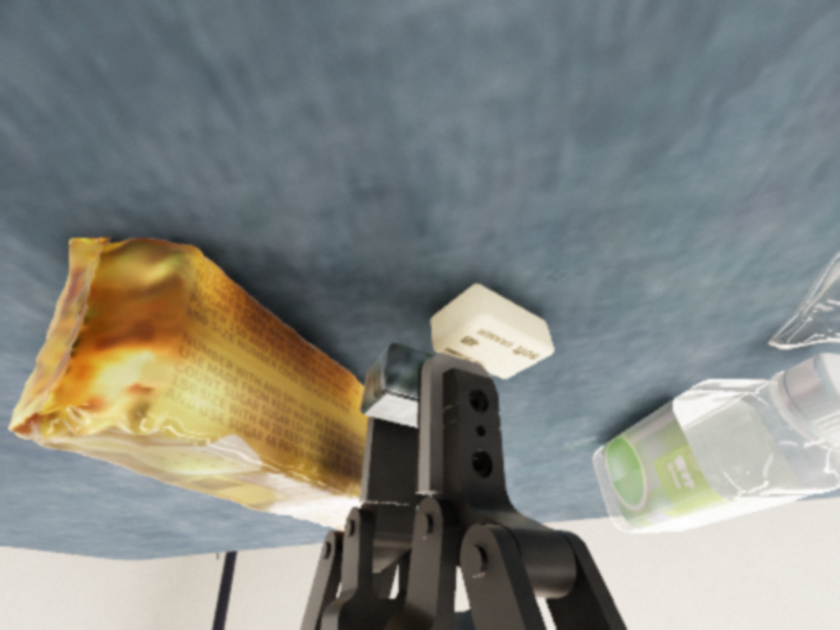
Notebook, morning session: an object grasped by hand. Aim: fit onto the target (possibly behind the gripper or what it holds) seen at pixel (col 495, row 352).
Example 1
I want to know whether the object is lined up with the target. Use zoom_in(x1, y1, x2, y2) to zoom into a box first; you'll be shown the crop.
zoom_in(170, 170, 630, 630)
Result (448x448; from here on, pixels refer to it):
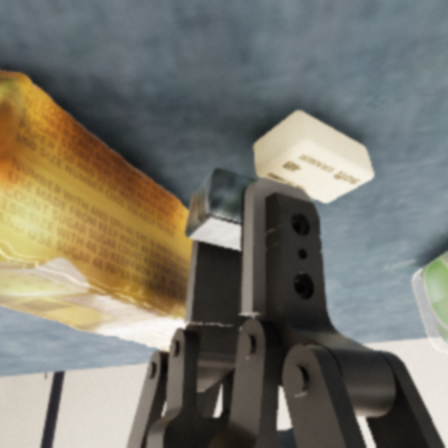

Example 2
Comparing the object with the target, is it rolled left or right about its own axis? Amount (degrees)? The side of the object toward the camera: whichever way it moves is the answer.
15° left

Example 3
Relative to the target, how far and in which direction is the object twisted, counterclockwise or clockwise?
It's twisted 15° counterclockwise.

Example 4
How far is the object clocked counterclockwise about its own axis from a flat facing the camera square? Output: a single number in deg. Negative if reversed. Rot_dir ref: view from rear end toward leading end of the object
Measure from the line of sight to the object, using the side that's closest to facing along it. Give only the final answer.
-22

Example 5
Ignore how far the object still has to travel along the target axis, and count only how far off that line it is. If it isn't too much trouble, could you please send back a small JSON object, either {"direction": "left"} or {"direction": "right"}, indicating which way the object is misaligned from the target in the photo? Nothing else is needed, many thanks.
{"direction": "left"}

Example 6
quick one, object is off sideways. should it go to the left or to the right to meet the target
to the right

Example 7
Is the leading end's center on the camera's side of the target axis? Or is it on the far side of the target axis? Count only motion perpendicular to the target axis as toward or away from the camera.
Camera's side

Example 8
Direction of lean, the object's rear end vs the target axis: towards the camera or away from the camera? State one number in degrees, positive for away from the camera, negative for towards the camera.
3

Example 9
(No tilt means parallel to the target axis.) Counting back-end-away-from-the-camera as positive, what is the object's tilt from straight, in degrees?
3 degrees

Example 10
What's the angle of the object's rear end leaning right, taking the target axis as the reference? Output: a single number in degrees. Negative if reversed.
-10
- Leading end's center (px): (250, 194)
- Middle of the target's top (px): (316, 177)
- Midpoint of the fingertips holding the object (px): (248, 223)
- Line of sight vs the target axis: 59°
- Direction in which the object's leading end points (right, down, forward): [0.11, -0.83, 0.55]
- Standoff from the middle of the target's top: 8 mm
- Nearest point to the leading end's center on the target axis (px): (320, 197)
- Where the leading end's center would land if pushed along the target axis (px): (248, 174)
